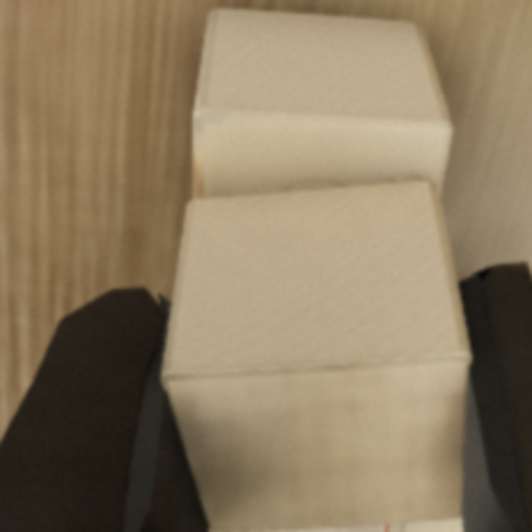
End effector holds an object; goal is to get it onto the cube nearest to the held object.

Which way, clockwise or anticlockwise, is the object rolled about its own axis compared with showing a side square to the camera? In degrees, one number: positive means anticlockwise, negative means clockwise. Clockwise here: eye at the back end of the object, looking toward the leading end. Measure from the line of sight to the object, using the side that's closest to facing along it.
3
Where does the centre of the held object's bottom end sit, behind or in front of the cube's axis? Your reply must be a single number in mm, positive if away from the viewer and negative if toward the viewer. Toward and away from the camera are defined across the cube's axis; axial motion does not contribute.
9.2
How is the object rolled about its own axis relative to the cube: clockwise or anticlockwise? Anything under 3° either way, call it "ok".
Anticlockwise
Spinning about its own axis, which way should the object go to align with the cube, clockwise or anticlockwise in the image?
It should go clockwise.
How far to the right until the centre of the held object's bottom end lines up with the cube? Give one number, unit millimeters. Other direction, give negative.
-0.3
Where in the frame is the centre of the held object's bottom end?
x=322, y=279
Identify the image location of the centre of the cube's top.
x=316, y=218
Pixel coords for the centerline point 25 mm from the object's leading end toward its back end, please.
x=327, y=427
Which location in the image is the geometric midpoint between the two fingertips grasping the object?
x=325, y=351
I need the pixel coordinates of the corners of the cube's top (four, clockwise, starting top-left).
x=192, y=111, x=458, y=125, x=420, y=307, x=191, y=298
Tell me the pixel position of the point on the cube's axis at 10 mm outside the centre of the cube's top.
x=319, y=269
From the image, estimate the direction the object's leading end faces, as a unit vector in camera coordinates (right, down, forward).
[0.00, -0.58, 0.81]
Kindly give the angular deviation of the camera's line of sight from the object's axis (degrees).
42°
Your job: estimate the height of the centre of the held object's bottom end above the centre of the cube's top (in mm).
1.4 mm
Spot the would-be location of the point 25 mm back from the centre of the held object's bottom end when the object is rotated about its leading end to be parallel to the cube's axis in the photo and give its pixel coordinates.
x=330, y=427
